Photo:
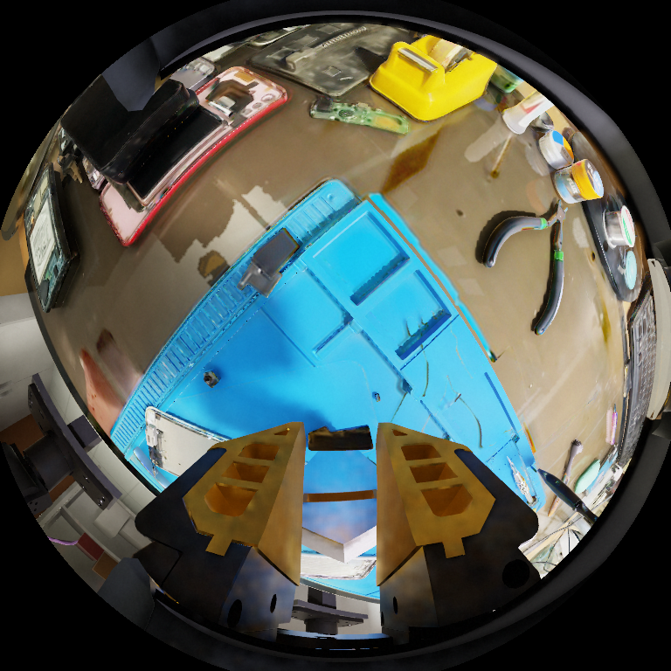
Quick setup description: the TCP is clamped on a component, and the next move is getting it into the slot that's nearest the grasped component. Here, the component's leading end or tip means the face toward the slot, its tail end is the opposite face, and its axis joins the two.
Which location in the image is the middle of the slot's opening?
[340, 496]

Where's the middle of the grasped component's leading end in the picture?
[341, 449]

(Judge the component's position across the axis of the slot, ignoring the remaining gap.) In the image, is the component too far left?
No

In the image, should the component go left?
Yes

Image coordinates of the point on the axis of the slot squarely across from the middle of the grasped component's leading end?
[338, 457]

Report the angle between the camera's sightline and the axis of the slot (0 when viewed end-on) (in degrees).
41

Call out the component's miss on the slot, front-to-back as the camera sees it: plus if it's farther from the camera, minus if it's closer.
+5.0 mm

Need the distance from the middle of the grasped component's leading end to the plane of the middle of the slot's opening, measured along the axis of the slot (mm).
24.5

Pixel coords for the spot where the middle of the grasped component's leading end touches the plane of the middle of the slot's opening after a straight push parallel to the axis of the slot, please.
[342, 488]

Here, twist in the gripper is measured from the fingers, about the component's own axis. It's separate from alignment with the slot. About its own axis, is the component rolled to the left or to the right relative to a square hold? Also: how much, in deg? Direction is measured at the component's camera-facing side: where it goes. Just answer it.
0°

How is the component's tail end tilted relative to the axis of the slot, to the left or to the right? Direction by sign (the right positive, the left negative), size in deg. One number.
1

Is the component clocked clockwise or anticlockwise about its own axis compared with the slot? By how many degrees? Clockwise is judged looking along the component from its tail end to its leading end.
3° clockwise

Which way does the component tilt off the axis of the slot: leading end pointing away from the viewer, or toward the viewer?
Toward

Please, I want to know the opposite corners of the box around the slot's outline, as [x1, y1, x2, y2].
[306, 489, 374, 501]

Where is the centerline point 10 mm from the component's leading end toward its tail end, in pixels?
[340, 428]
